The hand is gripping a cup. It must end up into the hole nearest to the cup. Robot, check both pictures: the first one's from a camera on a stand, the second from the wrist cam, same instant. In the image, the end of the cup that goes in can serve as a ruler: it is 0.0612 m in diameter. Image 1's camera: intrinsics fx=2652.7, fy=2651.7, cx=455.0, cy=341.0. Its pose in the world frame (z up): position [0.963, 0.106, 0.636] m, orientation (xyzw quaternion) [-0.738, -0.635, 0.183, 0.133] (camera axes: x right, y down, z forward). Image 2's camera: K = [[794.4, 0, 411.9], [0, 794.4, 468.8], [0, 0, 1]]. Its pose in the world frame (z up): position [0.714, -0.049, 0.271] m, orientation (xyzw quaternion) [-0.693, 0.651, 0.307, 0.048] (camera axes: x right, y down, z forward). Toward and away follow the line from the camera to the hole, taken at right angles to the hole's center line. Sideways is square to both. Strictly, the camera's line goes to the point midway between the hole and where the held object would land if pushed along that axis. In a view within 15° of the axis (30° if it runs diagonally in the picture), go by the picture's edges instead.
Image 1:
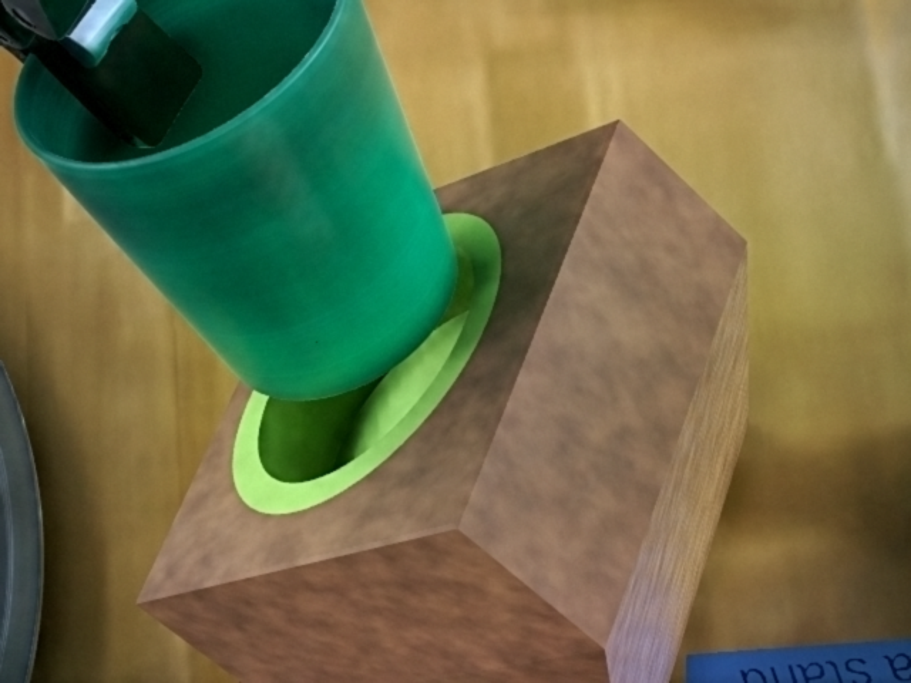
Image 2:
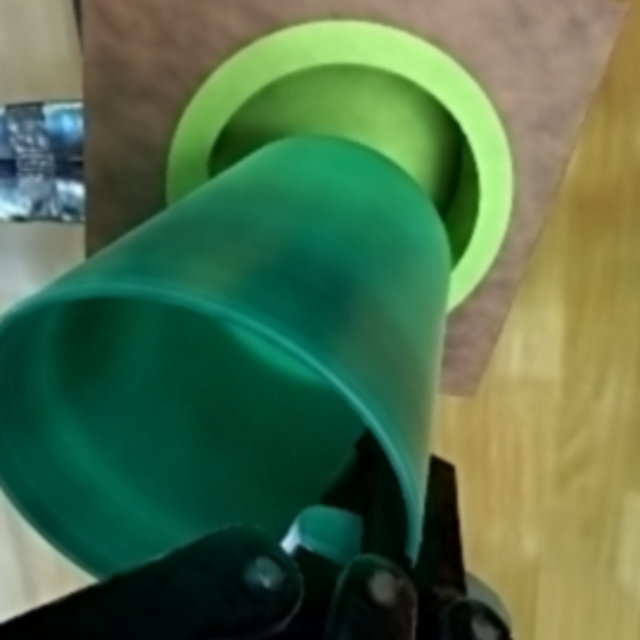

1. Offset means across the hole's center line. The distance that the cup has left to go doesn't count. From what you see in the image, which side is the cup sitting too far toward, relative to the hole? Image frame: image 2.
The left
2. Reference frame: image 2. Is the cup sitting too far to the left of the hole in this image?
Yes
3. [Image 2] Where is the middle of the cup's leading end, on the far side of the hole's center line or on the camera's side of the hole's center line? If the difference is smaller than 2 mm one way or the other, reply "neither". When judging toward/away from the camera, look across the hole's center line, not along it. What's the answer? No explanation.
far side
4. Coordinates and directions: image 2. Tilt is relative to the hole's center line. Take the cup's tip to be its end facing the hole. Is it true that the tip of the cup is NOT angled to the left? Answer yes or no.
yes
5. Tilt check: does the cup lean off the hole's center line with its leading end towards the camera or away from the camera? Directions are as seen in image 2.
away
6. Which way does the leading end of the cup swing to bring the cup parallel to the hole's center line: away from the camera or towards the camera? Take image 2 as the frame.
towards
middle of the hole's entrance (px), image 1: (363, 360)
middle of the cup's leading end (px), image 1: (344, 309)
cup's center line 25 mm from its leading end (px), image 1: (297, 232)
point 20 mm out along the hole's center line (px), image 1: (300, 307)
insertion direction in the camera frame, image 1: [0.67, 0.58, 0.45]
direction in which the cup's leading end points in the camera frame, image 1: [0.38, 0.66, 0.65]
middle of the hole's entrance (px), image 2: (344, 210)
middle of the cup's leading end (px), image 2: (335, 252)
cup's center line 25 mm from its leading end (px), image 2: (302, 308)
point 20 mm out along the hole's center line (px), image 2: (352, 252)
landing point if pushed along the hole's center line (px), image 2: (332, 230)
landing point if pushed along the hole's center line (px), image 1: (378, 337)
